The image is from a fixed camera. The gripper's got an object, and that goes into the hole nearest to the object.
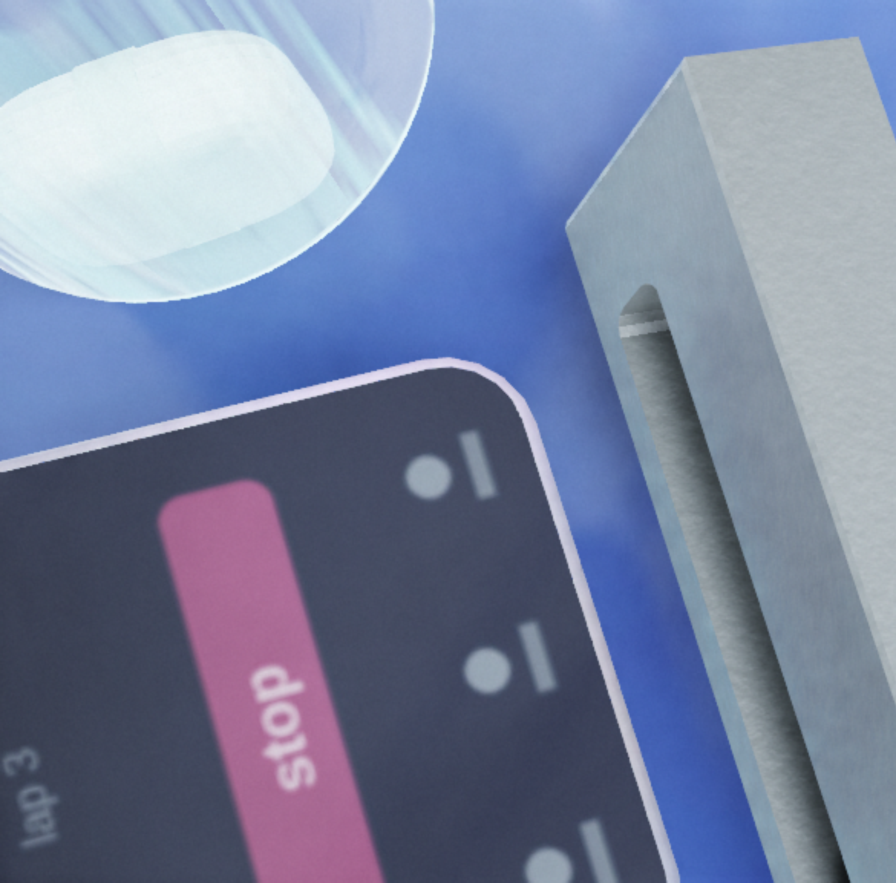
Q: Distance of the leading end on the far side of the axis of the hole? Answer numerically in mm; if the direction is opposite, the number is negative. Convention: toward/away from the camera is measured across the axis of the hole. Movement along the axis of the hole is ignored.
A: 3.4
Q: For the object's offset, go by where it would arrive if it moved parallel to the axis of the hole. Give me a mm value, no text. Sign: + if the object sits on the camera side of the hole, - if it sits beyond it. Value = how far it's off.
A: -3.4
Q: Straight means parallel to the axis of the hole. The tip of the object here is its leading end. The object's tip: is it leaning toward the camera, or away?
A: toward
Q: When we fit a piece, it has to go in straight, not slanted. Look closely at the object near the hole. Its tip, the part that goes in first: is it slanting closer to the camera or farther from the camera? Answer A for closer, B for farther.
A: A
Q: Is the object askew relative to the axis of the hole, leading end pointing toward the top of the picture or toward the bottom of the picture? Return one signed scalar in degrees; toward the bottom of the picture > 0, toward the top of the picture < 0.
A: -3
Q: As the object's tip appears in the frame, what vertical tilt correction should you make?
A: Tip tilted down
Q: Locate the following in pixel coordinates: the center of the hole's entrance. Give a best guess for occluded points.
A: (733, 608)
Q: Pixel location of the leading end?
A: (603, 647)
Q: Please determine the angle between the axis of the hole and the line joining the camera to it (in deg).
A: 65 deg
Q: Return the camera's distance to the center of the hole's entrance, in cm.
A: 32.3 cm
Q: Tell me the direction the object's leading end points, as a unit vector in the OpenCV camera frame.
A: [0.93, -0.24, 0.29]
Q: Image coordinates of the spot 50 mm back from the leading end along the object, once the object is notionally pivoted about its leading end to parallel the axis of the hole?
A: (189, 740)
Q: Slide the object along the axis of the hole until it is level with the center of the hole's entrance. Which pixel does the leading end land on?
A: (723, 620)
